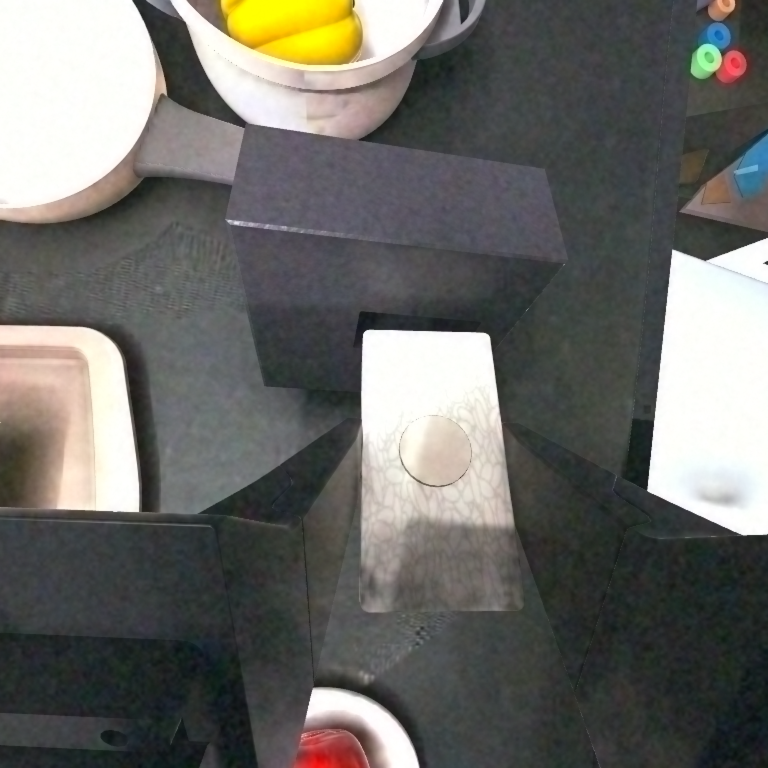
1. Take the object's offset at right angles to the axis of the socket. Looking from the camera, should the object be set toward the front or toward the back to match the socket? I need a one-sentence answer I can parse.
It should be set toward the back.

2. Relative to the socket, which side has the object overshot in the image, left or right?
Right

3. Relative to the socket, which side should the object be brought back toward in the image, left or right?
Left

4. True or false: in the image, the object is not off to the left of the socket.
True

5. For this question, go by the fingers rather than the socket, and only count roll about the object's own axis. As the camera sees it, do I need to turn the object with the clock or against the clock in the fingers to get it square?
against

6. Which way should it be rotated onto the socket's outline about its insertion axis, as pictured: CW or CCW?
CW
